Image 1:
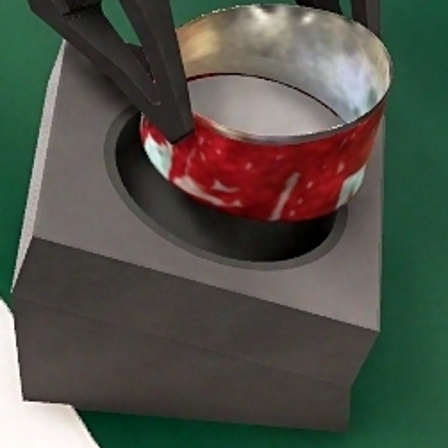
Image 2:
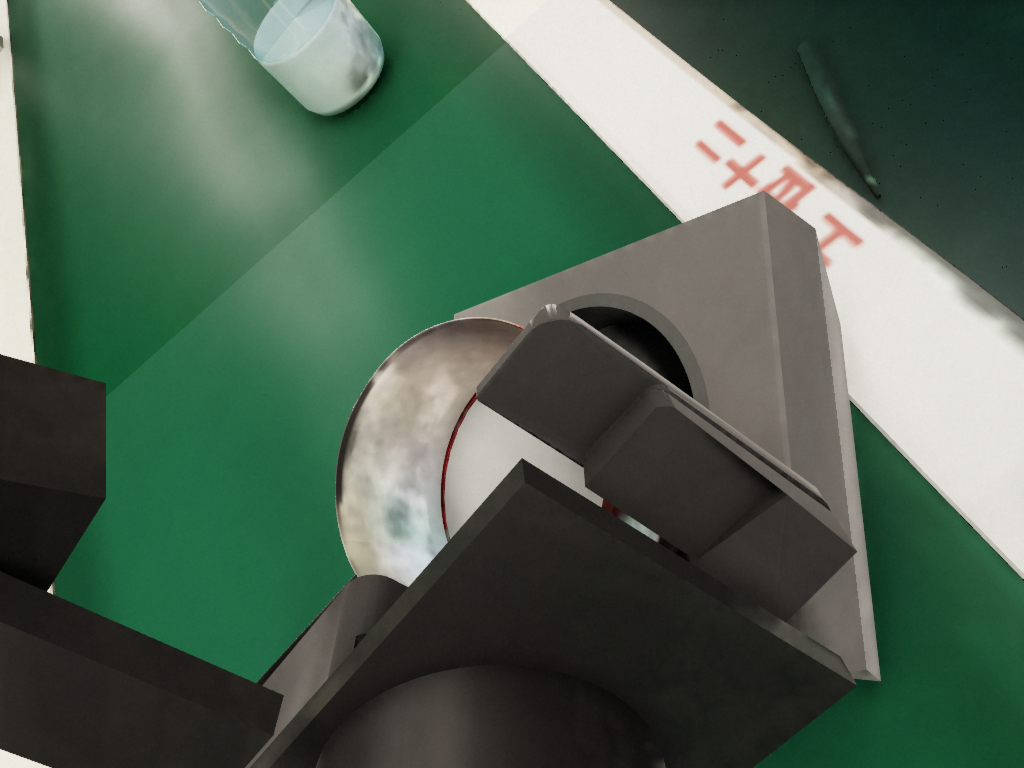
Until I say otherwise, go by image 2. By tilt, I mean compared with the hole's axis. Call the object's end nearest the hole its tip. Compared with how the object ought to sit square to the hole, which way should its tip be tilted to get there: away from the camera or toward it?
Toward it
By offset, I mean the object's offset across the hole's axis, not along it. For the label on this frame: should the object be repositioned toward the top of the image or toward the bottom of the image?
Top
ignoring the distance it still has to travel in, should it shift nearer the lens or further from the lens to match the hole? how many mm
nearer the lens, 3.4 mm
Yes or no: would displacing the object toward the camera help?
Yes
